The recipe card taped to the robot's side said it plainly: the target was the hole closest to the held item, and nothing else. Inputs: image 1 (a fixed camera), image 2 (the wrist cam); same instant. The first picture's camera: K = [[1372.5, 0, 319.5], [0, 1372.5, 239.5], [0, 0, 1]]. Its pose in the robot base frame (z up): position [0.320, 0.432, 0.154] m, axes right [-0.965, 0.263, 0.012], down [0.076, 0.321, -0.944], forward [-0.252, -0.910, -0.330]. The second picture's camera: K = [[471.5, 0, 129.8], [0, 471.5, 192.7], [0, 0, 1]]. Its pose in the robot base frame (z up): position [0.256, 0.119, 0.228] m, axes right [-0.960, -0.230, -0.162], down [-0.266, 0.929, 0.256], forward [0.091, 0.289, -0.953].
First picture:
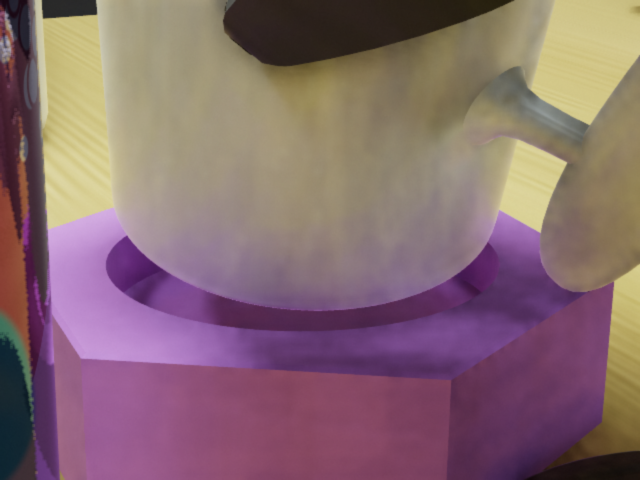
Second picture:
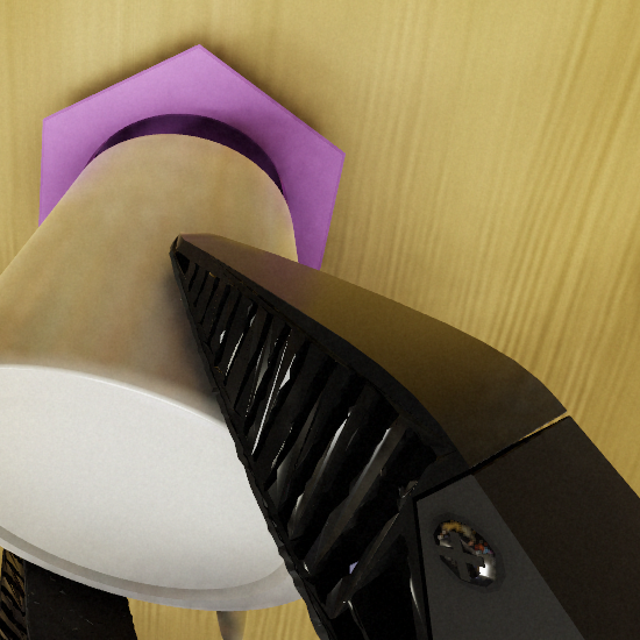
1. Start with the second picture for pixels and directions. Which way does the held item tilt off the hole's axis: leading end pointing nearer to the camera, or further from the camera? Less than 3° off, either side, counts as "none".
nearer

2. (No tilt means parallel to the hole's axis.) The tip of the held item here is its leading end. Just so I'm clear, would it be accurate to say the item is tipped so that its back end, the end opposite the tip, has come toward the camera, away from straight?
No

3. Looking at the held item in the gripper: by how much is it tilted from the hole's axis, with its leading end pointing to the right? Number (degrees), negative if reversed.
1

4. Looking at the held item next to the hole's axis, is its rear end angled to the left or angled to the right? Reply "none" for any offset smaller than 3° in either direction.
none
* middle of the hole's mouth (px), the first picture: [303, 256]
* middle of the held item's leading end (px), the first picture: [305, 195]
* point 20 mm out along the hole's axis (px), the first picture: [304, 162]
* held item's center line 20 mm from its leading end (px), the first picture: [313, 111]
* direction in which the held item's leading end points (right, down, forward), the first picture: [-0.09, 0.79, 0.60]
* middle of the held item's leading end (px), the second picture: [175, 229]
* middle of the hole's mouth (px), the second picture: [177, 218]
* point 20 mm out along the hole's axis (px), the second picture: [173, 236]
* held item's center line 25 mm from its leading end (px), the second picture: [163, 278]
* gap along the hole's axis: 13.1 mm
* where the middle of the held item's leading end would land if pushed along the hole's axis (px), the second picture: [178, 218]
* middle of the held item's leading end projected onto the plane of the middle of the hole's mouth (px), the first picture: [304, 256]
